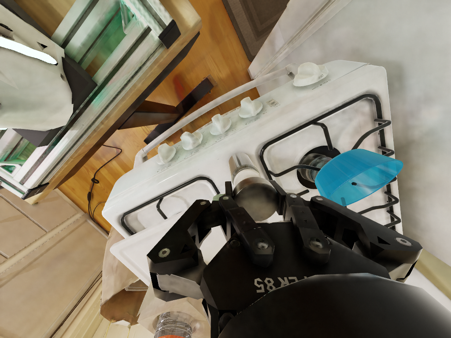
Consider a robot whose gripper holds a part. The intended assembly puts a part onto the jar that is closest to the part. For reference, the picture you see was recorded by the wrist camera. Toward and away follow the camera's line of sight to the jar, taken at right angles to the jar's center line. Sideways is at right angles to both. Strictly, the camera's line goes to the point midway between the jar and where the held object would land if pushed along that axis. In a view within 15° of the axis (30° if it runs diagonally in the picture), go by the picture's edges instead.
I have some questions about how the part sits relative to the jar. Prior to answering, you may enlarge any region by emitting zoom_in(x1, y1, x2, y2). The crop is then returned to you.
zoom_in(200, 130, 300, 230)
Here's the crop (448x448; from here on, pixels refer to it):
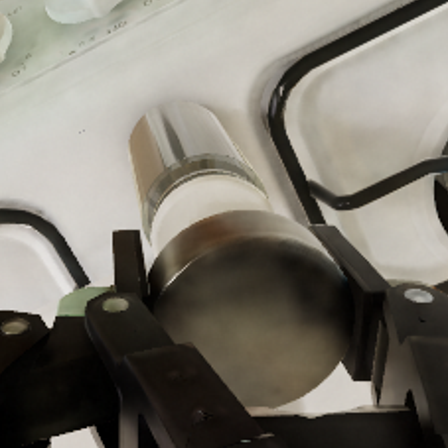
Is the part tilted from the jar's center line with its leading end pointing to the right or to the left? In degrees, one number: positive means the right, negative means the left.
0
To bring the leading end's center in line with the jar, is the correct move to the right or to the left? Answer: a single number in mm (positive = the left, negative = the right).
-0.3
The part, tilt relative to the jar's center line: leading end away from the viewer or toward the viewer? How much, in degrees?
0°
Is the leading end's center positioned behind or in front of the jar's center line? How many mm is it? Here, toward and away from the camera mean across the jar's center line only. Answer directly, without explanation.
12.0 mm in front
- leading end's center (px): (238, 295)
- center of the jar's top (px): (216, 241)
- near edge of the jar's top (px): (194, 186)
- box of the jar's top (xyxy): [152, 181, 280, 296]
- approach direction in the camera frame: [-0.04, -0.35, 0.94]
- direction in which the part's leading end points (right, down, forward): [-0.05, -0.35, 0.94]
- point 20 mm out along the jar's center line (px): (230, 273)
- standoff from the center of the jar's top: 50.2 mm
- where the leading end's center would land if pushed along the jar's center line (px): (202, 208)
